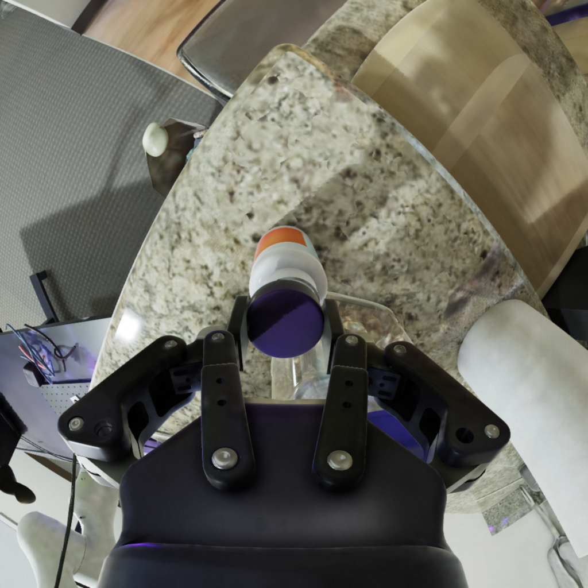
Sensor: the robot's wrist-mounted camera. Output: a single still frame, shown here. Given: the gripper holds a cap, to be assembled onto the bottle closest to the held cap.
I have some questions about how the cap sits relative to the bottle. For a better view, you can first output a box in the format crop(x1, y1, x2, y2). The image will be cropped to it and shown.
crop(200, 250, 320, 370)
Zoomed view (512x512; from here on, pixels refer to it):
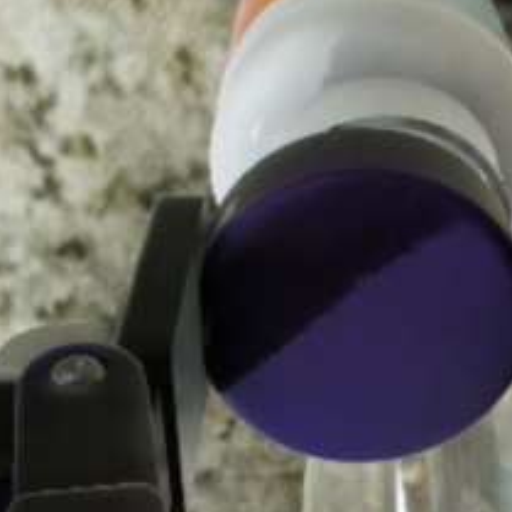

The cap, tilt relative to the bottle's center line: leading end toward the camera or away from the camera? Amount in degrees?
0°

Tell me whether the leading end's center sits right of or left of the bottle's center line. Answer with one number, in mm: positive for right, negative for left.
-3.6

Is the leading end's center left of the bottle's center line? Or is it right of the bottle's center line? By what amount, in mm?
Left, 3.6 mm

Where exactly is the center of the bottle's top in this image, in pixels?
(385, 235)

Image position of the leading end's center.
(359, 272)

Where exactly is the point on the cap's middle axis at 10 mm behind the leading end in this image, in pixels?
(362, 312)

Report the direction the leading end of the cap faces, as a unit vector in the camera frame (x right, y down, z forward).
[-0.07, -0.42, 0.91]

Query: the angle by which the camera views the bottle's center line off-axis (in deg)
27°

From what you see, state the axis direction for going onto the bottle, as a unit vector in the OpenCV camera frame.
[-0.05, -0.42, 0.91]

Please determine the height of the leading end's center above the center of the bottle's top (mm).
9.3 mm

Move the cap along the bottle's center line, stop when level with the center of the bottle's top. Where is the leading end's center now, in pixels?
(358, 238)

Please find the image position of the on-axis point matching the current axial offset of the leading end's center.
(388, 268)

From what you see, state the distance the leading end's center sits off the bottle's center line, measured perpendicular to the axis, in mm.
3.7 mm
